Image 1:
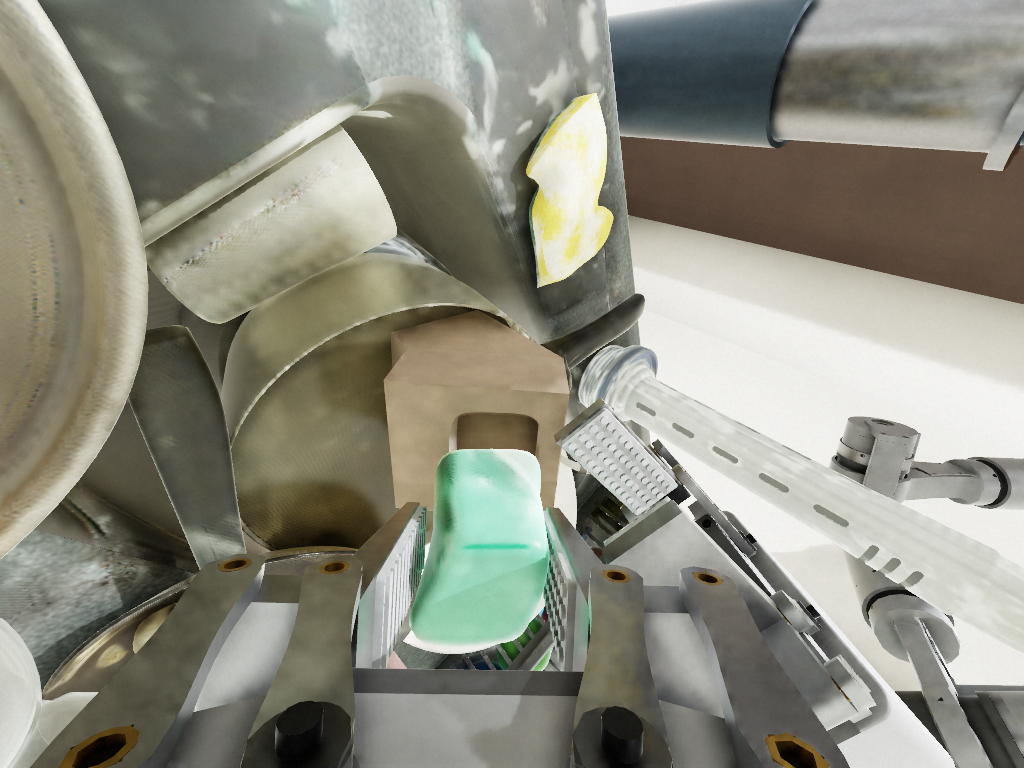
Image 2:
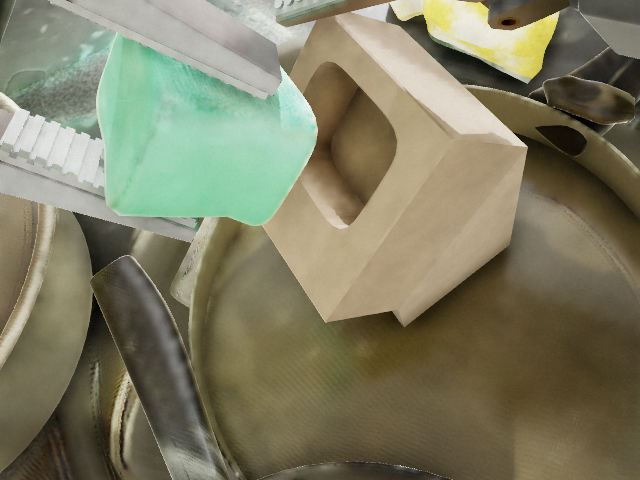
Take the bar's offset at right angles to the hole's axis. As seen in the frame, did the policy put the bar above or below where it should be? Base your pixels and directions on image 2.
Above
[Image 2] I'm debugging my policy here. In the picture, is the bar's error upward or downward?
Upward
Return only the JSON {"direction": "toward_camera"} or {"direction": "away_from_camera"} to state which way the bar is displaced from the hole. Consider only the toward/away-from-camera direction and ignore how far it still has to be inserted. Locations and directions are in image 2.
{"direction": "away_from_camera"}
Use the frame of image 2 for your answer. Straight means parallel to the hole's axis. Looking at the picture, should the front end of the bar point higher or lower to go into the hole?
higher
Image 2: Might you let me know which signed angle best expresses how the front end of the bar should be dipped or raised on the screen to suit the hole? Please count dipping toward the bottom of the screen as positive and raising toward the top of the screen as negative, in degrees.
-5°
